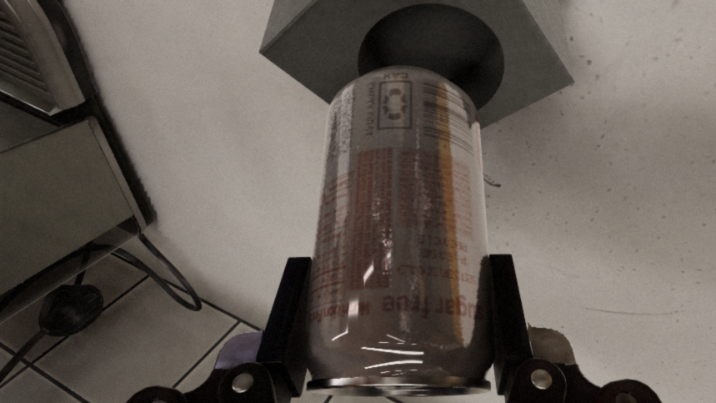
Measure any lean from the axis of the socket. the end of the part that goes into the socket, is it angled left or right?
left
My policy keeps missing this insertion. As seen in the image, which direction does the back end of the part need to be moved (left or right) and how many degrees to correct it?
Left, 2 degrees
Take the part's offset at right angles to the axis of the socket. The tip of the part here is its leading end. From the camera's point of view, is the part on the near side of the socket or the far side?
The far side.
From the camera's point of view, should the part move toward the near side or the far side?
Toward the near side.
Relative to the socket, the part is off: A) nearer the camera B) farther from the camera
B
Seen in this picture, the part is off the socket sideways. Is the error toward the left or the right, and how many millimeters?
Toward the left, 10.0 mm
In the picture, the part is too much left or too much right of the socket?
Too much left
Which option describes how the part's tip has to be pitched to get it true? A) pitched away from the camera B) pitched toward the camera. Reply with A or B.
A
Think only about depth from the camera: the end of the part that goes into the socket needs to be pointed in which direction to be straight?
Away from the camera
